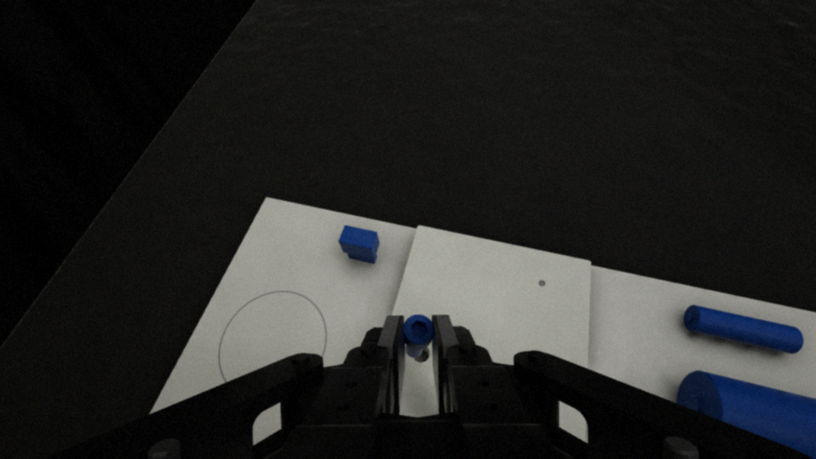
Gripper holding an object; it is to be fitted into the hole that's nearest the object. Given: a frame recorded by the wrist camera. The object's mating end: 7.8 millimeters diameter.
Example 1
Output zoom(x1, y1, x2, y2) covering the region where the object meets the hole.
zoom(380, 310, 480, 410)
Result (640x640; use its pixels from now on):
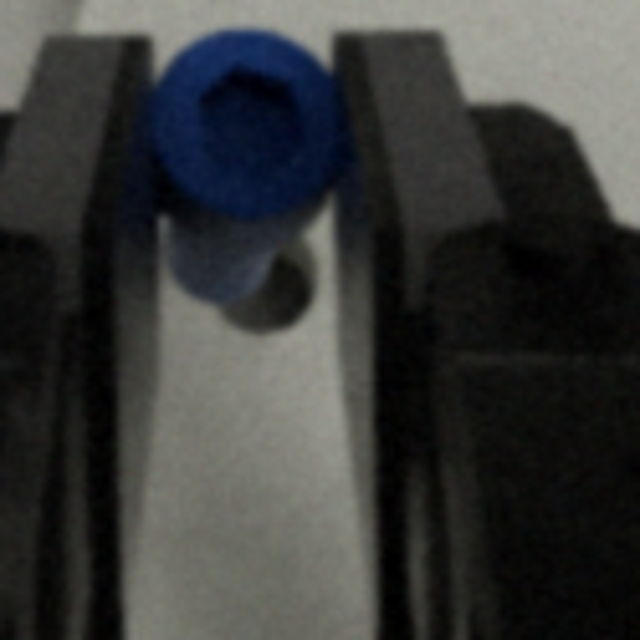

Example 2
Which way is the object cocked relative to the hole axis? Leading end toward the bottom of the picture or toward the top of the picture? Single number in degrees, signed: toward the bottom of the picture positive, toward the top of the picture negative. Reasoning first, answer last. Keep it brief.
Leading end at [216, 250]
20 mm back along its center line: [240, 156]
If it were straight, that would be at [207, 185]
The difference has a component of 29.2 px toward the top of the picture
At about 15.75 px/mm, that's 29.2 / 15.75 = 1.9 mm
Its top leans asin(1.9 / 20) = 5° that way, so its leading end points toward the bottom of the picture
Final answer: 5

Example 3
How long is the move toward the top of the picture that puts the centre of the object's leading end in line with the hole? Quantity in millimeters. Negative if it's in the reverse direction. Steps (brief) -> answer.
Leading end at [216, 250], hole at [261, 276]
Gap along the axis ≈ 26.6 mm
Pushed straight in, it lands at [226, 319]
Its miss has a component of 43.2 px toward the bottom of the picture
Scale that way ≈ 12.75 px/mm
Offset = 43.2 / 12.75 = 3.4 mm
Final answer: 3.4

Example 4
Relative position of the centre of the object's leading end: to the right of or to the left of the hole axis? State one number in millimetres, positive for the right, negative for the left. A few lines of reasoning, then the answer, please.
Leading end at [216, 250], hole at [261, 276]
Gap along the axis ≈ 26.6 mm
Pushed straight in, it lands at [226, 319]
Its miss has a component of 35.8 px to the left
Scale that way ≈ 12.37 px/mm
Offset = 35.8 / 12.37 = 2.9 mm
Final answer: -2.9

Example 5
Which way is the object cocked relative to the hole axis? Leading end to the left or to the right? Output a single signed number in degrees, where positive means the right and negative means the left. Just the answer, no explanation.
-6

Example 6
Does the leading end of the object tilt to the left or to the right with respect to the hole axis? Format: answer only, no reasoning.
Left

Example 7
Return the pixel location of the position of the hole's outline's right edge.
[316, 275]

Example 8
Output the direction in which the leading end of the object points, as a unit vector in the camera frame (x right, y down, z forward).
[-0.06, 0.57, 0.82]

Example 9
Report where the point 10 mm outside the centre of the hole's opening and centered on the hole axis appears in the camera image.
[259, 250]

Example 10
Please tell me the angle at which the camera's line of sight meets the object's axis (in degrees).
17

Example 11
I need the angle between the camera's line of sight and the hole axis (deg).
11

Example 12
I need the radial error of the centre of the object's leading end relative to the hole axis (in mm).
4.5
